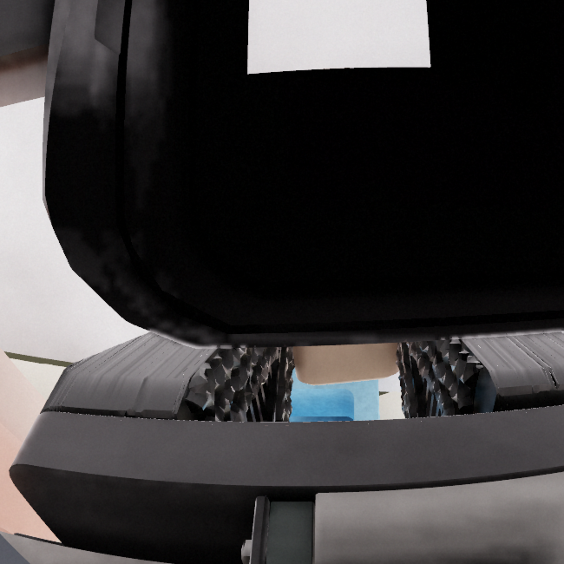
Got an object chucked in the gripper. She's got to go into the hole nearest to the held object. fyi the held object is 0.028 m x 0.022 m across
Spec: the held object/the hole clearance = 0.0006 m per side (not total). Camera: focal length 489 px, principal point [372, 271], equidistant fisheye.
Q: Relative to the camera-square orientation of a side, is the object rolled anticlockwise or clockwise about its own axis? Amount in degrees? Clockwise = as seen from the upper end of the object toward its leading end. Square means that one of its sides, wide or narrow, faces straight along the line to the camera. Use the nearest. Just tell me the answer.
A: 3° anticlockwise
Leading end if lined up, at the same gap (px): [298, 367]
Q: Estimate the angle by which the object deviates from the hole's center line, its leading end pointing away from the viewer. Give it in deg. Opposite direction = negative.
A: -12
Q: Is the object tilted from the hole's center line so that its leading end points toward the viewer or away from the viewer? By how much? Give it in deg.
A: 12° toward
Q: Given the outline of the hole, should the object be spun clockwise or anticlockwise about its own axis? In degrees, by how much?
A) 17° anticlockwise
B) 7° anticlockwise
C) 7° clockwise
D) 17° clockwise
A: C
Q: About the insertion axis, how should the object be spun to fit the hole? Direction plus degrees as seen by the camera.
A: CW 7°
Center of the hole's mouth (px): [309, 418]
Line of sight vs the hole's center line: 28°
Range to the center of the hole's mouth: 16.3 cm
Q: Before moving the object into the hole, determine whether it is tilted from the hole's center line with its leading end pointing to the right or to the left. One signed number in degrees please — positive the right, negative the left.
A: -2
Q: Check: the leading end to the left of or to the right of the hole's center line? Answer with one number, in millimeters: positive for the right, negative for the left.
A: 13.7
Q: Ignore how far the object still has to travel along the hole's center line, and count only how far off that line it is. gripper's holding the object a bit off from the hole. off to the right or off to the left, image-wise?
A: to the right
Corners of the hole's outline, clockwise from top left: [269, 388], [354, 388], [354, 451], [262, 450]
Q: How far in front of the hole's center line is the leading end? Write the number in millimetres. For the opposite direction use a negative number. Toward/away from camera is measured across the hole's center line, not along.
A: -1.0
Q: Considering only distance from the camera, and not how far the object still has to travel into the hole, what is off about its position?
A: It is too far from the camera
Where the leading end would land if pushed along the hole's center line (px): [350, 410]
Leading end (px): [346, 358]
